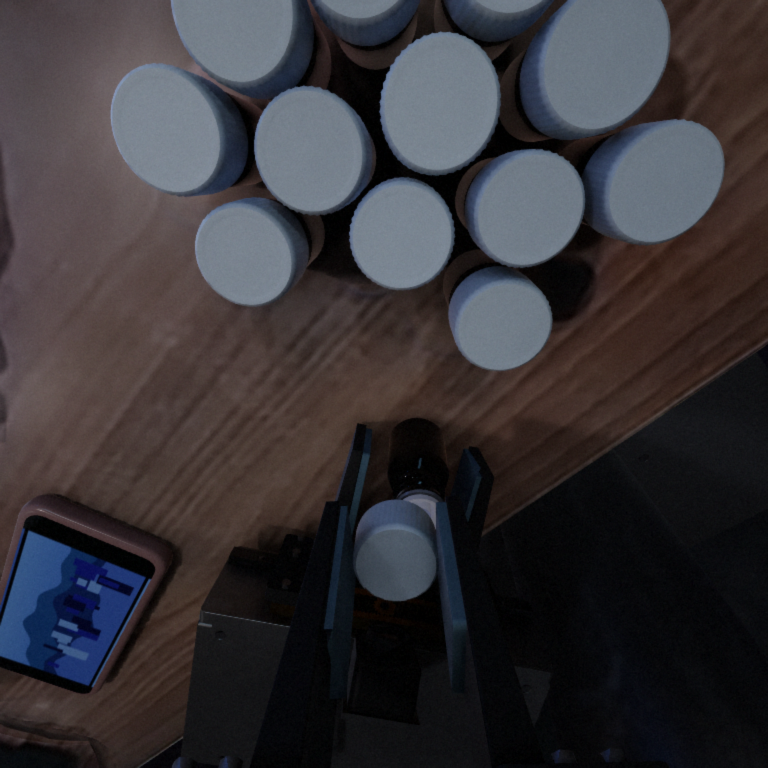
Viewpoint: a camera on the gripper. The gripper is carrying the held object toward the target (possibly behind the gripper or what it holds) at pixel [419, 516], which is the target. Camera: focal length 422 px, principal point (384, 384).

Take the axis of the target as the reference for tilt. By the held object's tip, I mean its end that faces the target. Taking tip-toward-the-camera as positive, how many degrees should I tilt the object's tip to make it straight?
15 degrees
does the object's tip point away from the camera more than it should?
yes
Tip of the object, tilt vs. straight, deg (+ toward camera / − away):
-15°
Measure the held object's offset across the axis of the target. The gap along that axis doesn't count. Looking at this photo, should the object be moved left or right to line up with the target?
It should be moved right.
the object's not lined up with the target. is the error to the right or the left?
to the left
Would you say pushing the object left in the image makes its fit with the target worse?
Yes
